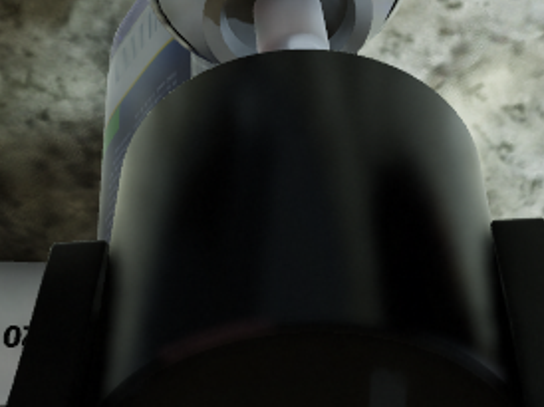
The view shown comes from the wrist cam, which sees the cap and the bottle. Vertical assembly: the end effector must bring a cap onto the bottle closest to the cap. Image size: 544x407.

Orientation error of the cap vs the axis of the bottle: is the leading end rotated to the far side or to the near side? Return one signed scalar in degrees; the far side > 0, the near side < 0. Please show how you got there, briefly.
If it were straight, the cap would be seen about 42° from end-on
It's seen about 43° from end-on
Its back end leans 43 - 42 = 1° to the far side, so its leading end points to the near side
Answer: -1
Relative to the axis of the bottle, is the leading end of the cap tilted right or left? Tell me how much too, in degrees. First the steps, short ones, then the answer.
Leading end at (302, 191)
30 mm back along its center line: (305, 361)
If it were straight, that would be at (325, 356)
The difference has a component of 21.0 px left
At about 8.16 px/mm, that's 21.0 / 8.16 = 2.6 mm
Its back end leans asin(2.6 / 30) = 5° that way, so its leading end points right
Answer: 5° right
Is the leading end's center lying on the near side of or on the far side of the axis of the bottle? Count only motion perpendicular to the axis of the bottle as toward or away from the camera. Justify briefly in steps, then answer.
Leading end at (302, 191), bottle at (295, 65)
Gap along the axis ≈ 31.5 mm
Pushed straight on, it lands at (283, 63)
Its miss has a component of 3.5 px to the near side
Scale that way ≈ 4.89 px/mm
Offset = 3.5 / 4.89 = 0.7 mm
Answer: Near side
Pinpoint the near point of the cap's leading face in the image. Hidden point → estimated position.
(279, 48)
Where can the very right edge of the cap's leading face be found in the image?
(481, 174)
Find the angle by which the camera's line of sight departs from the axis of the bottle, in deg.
36
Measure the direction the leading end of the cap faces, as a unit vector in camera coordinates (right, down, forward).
[-0.04, -0.56, 0.83]
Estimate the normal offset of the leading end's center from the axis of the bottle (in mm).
2.1
